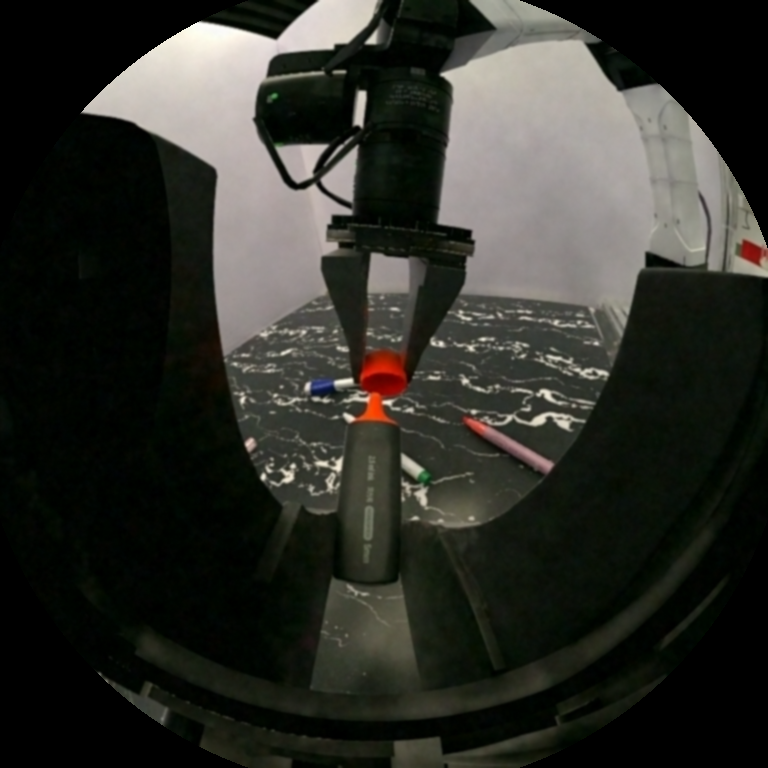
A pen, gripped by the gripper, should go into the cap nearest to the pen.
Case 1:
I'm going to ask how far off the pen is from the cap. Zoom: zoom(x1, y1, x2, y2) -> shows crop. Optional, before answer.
zoom(330, 340, 430, 440)
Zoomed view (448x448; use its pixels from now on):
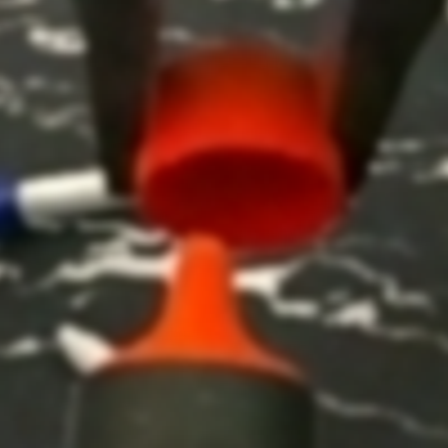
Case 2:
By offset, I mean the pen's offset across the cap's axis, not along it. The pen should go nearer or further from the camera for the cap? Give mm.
Nearer, 1.5 mm.
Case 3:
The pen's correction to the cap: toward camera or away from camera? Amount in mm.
Toward camera, 1.5 mm.
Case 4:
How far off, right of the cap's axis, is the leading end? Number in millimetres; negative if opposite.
-4.3
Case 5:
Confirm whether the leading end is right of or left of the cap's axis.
Left
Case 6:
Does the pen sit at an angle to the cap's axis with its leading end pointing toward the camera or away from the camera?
Toward
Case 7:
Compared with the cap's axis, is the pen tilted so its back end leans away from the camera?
Yes
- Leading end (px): x=205, y=235
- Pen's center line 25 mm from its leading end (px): x=196, y=389
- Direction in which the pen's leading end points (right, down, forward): [0.02, -0.67, 0.74]
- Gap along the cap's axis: 6.0 mm
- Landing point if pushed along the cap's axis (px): x=206, y=209
